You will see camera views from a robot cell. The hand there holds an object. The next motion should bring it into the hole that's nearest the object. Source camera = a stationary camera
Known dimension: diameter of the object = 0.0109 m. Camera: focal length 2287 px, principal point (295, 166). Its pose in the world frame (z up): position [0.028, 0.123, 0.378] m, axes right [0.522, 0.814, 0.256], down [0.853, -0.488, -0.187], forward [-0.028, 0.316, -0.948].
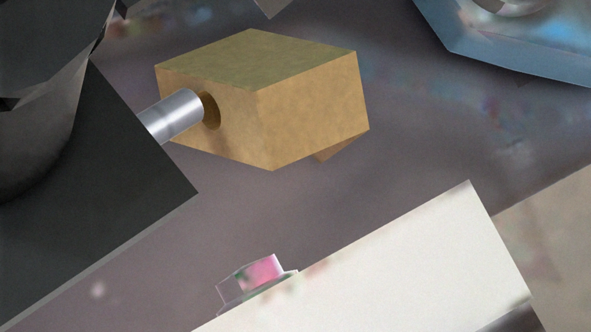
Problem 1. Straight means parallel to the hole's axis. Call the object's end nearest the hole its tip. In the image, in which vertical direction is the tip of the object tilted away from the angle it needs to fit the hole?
Up

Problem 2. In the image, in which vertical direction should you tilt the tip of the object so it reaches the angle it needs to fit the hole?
Down

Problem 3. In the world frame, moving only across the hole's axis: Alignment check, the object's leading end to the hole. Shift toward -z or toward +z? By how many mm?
+z, 1 mm

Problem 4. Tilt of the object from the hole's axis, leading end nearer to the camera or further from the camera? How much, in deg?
further, 0.3°

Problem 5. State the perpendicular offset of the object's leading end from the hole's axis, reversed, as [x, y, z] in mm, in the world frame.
[3.7, -0.1, 1.5]

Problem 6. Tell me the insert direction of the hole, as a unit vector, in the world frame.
[0.11, 0.97, -0.23]

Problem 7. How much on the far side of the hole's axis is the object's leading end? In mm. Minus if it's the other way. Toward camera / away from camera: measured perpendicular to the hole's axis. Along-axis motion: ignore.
2

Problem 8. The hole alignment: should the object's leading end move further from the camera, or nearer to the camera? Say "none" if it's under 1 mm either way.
nearer

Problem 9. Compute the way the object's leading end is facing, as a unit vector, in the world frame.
[-0.03, 0.98, -0.21]
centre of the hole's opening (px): (208, 110)
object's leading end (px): (192, 103)
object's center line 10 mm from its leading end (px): (166, 119)
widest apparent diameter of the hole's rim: 43 px
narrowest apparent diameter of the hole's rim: 21 px
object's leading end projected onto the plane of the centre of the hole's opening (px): (200, 100)
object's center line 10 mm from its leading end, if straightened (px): (164, 115)
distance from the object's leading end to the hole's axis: 4 mm
